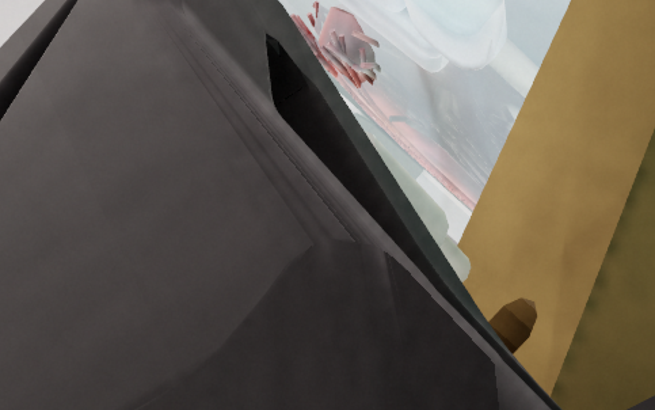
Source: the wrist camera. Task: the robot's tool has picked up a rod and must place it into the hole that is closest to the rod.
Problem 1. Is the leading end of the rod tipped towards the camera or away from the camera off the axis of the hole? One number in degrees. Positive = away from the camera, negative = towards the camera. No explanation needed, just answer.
17
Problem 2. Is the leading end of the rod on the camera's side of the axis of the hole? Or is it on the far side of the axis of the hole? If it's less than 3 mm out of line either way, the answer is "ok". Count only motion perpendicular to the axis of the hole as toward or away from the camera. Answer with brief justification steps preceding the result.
Leading end at (458, 273), hole at (508, 329)
Gap along the axis ≈ 6.7 mm
Pushed straight in, it lands at (506, 316)
Its miss has a component of 9.5 px away from the camera
Scale that way ≈ 5.93 px/mm
Offset = 9.5 / 5.93 = 1.6 mm
Answer: ok
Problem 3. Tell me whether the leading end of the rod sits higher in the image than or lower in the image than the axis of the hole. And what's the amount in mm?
Higher, 0.8 mm
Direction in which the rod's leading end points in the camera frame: [0.54, 0.63, 0.56]
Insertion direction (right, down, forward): [0.70, 0.65, 0.30]
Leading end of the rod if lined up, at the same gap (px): (458, 286)
